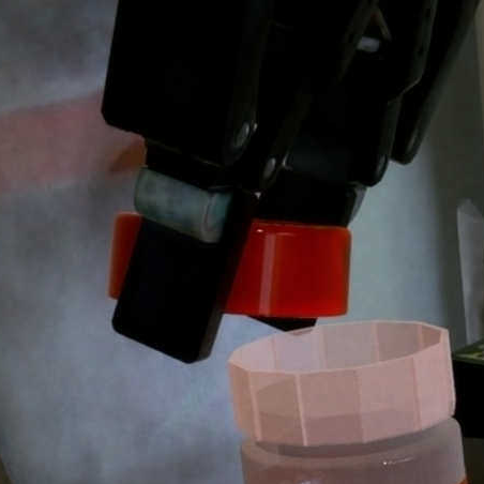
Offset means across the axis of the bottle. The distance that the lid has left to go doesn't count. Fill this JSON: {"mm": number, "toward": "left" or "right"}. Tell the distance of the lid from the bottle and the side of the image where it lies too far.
{"mm": 23, "toward": "left"}

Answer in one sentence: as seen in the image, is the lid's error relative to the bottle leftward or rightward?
Its error is leftward.

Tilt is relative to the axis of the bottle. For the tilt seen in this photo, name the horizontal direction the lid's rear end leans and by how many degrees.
Right, 11°

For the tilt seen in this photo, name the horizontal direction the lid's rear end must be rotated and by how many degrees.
Left, 11°

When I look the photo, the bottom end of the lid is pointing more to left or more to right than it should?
left

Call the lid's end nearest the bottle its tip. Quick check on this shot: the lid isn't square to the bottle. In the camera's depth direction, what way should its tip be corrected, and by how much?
Away from the camera, 6°

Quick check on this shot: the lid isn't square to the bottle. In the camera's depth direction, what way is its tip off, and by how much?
Toward the camera, 6°

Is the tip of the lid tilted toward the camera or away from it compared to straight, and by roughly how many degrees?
Toward the camera, 6°

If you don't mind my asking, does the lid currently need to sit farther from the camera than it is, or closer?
closer

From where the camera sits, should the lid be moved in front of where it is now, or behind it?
in front
